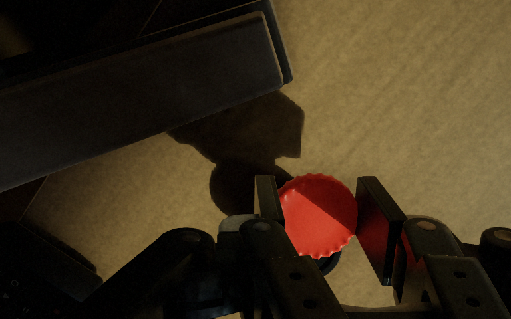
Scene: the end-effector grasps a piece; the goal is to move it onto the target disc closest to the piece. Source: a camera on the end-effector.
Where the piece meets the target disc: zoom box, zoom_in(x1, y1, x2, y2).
zoom_in(200, 20, 460, 280)
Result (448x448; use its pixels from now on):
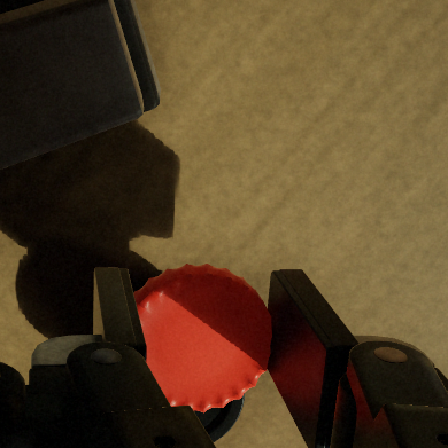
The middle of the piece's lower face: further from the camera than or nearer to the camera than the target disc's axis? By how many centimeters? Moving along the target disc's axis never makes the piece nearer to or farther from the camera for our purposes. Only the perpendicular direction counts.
Nearer, 1.79 cm
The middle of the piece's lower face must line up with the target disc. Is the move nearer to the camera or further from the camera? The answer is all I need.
Further
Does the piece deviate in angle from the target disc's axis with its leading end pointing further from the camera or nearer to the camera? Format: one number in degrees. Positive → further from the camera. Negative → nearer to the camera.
2
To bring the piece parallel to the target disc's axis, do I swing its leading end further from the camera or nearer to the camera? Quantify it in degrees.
Nearer, 2°
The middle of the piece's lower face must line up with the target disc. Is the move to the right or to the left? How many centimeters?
Left, 0.47 cm
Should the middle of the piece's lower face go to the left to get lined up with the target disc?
Yes
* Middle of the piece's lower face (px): (192, 332)
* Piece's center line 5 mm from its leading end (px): (196, 343)
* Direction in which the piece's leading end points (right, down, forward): [-0.05, -0.34, 0.94]
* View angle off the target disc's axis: 33°
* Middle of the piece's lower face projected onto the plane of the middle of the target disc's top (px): (192, 323)
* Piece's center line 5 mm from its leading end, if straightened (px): (193, 344)
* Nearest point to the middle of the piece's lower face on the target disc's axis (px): (173, 404)
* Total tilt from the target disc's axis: 8°
